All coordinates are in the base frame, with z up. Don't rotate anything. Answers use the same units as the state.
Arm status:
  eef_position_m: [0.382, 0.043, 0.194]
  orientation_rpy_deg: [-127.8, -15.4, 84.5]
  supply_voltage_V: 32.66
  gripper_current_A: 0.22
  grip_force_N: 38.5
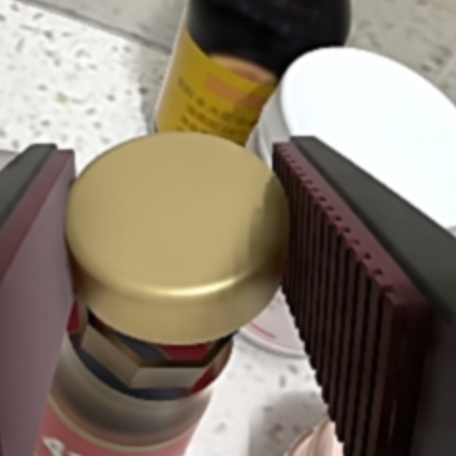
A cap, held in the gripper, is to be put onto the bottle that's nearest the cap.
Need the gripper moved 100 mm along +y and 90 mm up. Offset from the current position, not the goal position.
[0.000, 0.100, 0.090]
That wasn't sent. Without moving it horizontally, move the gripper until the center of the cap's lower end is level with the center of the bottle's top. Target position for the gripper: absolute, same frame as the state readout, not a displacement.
[0.382, 0.043, 0.185]
